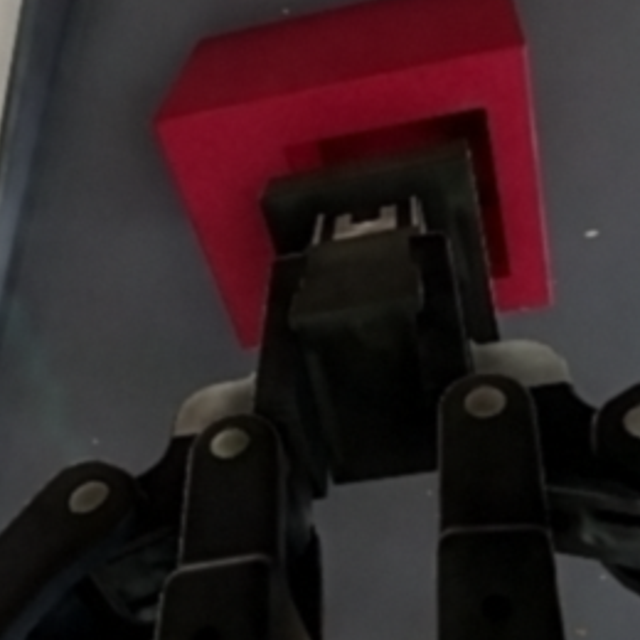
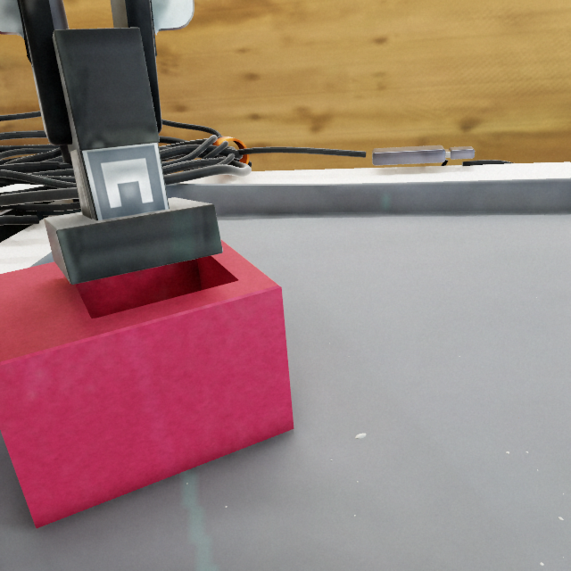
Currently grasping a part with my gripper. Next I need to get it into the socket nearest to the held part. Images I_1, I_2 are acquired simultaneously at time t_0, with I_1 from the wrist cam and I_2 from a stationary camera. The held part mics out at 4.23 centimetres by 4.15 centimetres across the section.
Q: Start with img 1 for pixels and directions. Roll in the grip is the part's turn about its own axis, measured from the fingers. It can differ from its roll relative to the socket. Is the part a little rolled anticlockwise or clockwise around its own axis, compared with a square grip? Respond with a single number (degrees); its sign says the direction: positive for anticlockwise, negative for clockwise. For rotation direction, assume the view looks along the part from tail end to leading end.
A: 1
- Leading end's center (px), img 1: [385, 247]
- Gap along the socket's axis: 7.4 mm
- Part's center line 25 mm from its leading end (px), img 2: [117, 173]
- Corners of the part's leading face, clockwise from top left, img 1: [269, 176], [467, 135], [496, 313], [316, 344]
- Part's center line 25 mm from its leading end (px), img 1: [382, 298]
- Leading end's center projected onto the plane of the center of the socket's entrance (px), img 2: [138, 281]
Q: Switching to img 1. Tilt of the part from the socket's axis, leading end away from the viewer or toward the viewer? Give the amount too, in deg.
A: Away, 10°
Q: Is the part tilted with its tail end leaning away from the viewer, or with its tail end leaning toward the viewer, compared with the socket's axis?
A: Toward
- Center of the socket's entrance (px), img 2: [148, 274]
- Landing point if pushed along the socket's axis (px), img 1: [386, 229]
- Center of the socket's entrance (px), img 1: [401, 214]
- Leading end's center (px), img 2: [133, 258]
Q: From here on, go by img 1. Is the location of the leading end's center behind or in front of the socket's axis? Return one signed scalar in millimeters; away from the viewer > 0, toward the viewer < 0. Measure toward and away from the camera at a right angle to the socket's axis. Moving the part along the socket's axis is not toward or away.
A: 4.0
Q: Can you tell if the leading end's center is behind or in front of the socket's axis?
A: Behind
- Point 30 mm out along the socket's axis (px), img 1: [399, 294]
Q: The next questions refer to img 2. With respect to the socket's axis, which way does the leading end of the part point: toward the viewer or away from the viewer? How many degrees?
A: Toward, 10°
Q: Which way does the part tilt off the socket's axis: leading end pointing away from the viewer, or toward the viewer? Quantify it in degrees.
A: Toward, 10°
